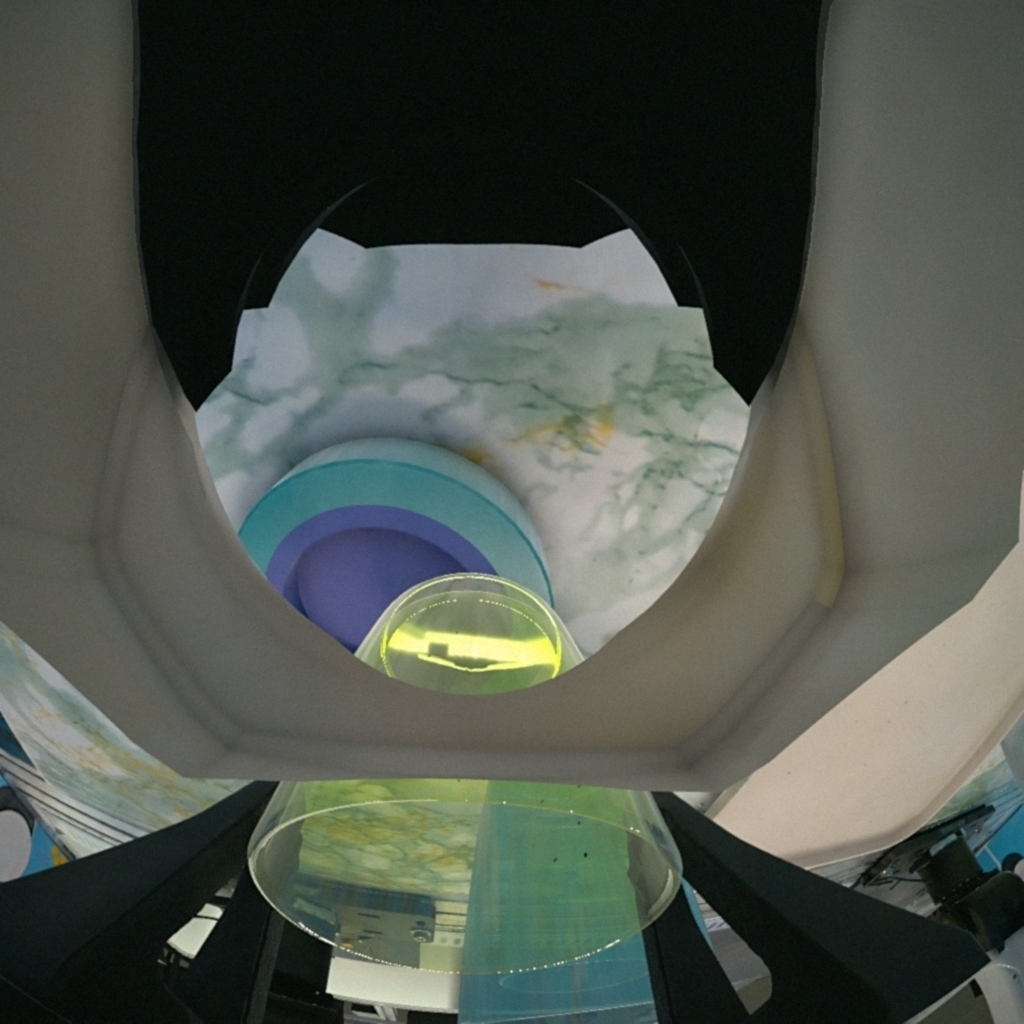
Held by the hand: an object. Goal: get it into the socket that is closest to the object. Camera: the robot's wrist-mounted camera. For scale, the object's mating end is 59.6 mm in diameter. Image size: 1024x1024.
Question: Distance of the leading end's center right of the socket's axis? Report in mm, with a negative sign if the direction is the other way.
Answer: +26.6

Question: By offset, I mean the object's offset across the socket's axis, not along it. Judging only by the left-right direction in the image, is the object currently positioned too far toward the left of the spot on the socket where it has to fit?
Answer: No

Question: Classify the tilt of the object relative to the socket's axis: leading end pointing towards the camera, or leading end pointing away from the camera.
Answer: away

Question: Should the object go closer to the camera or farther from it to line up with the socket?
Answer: Closer

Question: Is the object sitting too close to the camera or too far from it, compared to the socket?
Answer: Too far

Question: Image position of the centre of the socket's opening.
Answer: x=383, y=623

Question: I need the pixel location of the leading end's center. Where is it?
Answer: x=471, y=655

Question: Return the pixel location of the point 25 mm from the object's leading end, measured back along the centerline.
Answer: x=468, y=714

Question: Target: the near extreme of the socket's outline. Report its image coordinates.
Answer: x=395, y=529

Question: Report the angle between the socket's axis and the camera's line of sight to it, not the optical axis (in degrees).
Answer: 39

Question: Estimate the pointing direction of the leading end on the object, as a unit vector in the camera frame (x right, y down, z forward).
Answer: [-0.04, -0.34, 0.94]

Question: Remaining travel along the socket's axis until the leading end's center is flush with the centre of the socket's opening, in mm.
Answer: 4.4 mm
